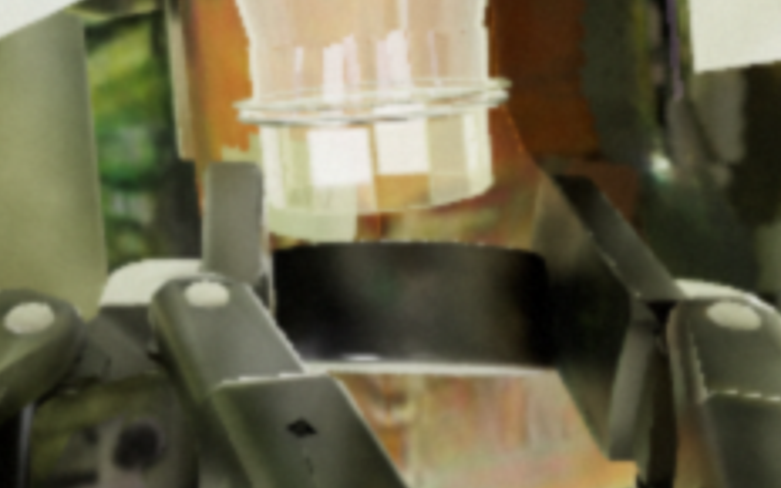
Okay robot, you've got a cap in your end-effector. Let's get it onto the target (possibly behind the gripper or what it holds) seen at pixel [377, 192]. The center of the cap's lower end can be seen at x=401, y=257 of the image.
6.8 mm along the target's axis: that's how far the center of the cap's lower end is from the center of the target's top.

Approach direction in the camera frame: [-0.09, -0.99, -0.08]
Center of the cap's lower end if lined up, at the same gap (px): x=381, y=237
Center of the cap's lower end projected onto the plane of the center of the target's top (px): x=397, y=208
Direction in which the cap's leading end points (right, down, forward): [0.02, -0.97, 0.25]
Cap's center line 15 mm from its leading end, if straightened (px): x=409, y=362

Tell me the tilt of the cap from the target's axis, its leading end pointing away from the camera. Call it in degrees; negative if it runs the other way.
20

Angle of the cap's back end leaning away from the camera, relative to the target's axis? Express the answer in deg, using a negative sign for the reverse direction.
-20

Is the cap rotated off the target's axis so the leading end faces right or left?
Right

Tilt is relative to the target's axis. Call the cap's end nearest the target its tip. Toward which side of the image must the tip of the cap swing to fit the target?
Left
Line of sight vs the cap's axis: 83 degrees

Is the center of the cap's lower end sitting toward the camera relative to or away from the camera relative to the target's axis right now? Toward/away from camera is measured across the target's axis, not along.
Toward
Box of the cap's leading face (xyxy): [262, 238, 545, 271]

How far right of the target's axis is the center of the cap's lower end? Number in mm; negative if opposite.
2.6

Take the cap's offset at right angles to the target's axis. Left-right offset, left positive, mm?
-2.6 mm
